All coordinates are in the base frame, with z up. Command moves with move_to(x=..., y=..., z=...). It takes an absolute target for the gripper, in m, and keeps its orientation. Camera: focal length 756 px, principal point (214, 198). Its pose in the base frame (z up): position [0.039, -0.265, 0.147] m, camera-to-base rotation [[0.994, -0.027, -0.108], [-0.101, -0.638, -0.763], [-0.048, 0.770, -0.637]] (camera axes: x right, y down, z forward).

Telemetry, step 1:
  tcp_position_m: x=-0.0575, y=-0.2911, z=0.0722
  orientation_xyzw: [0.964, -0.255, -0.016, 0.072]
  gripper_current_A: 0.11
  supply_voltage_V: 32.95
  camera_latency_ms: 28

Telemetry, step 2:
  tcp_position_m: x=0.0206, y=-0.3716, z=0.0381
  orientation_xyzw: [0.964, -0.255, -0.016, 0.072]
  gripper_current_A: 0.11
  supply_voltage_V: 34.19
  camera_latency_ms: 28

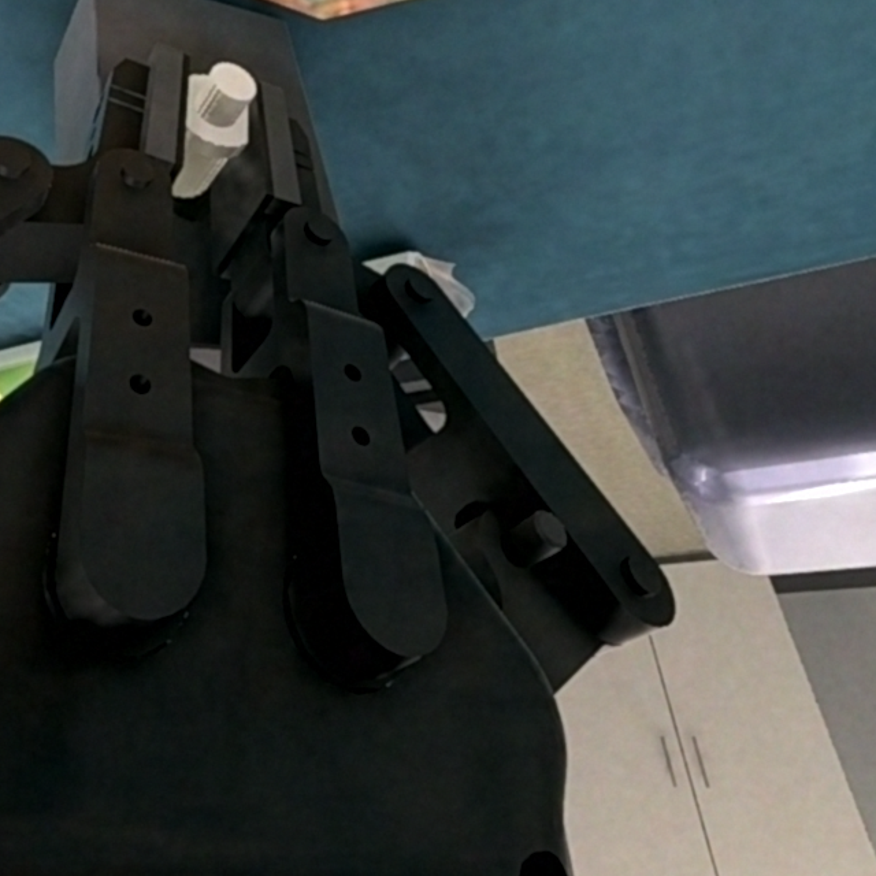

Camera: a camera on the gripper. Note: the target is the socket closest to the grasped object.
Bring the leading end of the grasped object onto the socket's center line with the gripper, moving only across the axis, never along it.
move_to(x=0.0247, y=-0.3740, z=0.0381)

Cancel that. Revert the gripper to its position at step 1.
move_to(x=-0.0575, y=-0.2911, z=0.0722)
